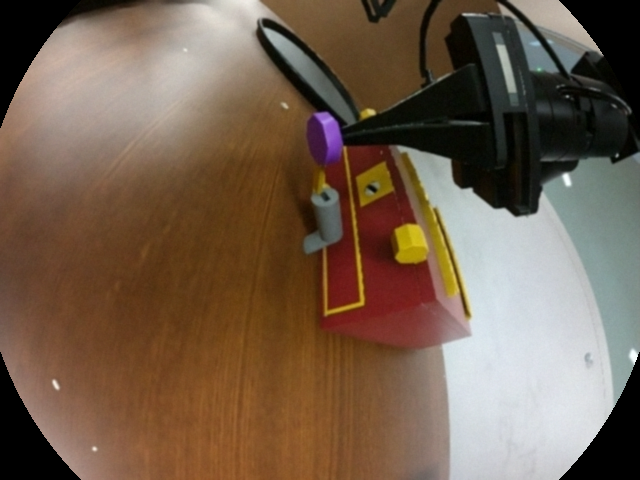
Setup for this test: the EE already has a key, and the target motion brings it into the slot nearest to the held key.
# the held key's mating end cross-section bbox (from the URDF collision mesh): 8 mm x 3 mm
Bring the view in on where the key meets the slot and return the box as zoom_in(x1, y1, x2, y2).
zoom_in(260, 140, 360, 240)
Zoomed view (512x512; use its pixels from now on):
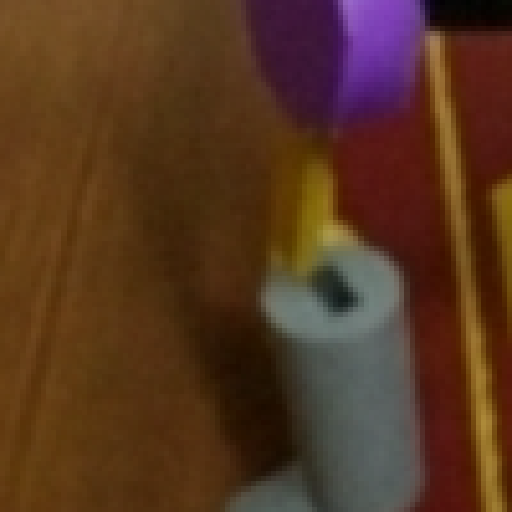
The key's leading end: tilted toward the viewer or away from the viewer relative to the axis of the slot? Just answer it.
Away
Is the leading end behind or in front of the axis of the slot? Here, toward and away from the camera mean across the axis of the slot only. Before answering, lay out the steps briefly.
Leading end at [291, 267], slot at [331, 288]
Gap along the axis ≈ 1.9 mm
Pushed straight in, it lands at [293, 278]
Its miss has a component of 17.4 px away from the viewer
Scale that way ≈ 5.39 px/mm
Offset = 17.4 / 5.39 = 3.2 mm
Answer: Behind
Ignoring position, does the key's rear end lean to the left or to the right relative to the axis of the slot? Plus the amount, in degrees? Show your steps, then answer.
Leading end at [291, 267]
30 mm back along its center line: [313, 78]
If it were straight, that would be at [249, 63]
The difference has a component of 60.0 px to the right
At about 9.45 px/mm, that's 60.0 / 9.45 = 6.3 mm
Its rear end leans asin(6.3 / 30) = 12° that way, so its leading end points to the left
Answer: Right, 12 deg
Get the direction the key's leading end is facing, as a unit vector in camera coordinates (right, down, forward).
[-0.09, 0.51, 0.86]
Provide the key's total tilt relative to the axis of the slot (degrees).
14 deg
